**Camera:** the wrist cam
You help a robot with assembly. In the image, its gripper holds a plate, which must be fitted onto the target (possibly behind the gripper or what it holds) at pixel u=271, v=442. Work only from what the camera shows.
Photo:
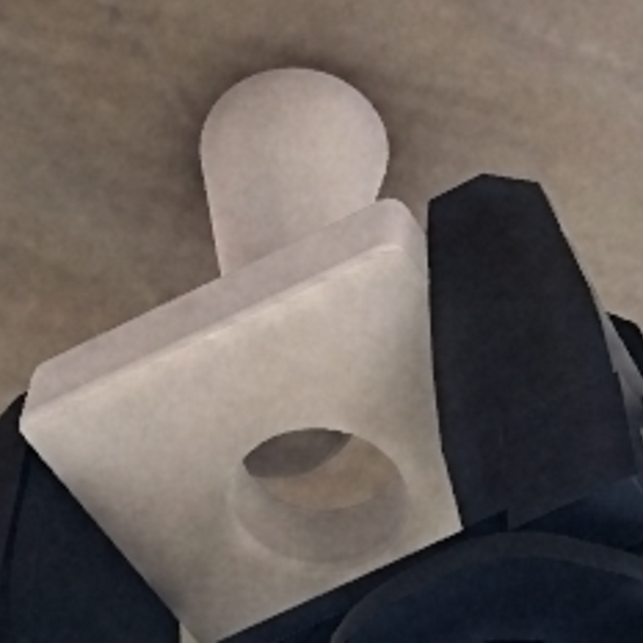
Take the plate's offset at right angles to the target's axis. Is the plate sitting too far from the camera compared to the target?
No
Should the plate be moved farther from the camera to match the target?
Yes
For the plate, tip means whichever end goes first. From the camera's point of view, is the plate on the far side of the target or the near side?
The near side
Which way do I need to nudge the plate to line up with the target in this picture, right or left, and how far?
Left, 5.7 mm
